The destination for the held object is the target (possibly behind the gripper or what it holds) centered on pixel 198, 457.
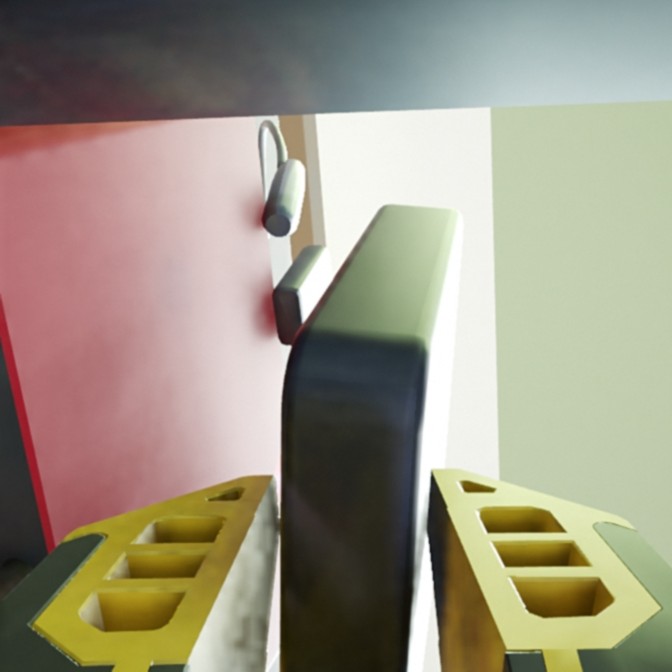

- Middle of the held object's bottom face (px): [338, 479]
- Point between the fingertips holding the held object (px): [355, 503]
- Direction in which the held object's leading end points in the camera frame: [-0.99, -0.09, 0.12]
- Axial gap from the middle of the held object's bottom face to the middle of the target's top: 37.9 mm
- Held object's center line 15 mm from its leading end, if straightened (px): [404, 486]
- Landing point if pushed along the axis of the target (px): [185, 462]

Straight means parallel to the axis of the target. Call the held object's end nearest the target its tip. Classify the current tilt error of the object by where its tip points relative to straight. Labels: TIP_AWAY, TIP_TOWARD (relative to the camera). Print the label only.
TIP_TOWARD

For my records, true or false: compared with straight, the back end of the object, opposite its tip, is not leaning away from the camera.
False

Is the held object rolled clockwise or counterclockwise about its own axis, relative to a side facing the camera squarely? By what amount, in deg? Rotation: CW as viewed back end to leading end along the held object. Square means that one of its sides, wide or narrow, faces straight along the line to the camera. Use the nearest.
Counterclockwise, 32°

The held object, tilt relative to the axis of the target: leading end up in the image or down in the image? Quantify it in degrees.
0°

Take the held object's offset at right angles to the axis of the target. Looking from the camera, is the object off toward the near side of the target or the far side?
Near side

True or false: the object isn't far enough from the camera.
True

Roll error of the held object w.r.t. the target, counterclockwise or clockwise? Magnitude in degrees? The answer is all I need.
0°
